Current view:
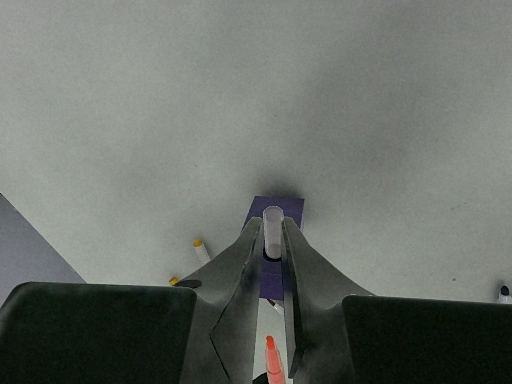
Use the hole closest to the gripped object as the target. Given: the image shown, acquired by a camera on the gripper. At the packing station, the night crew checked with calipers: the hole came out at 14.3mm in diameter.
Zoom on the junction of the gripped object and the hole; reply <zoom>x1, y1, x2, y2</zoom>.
<zoom>210, 180, 310, 280</zoom>
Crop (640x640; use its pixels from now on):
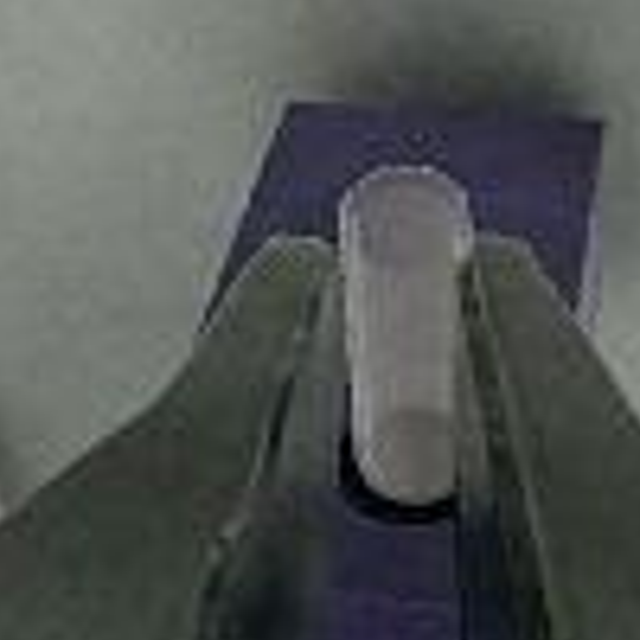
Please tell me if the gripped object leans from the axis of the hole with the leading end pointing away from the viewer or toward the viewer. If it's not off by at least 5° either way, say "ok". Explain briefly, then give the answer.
If it were straight, the gripped object would be seen about 47° from end-on
It's seen about 28° from end-on
Its tail end leans 47 - 28 = 19° toward the viewer, so its leading end points away from the viewer
So: away
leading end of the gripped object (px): (414, 449)
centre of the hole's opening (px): (415, 464)
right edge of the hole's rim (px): (500, 460)
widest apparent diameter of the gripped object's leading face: 116 px
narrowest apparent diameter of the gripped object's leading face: 104 px
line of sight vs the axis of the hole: 47°
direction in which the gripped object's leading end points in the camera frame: [0.07, 0.62, 0.78]
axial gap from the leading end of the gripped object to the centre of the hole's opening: 1.7 mm
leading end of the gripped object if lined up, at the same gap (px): (414, 449)
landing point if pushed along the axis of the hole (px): (415, 464)
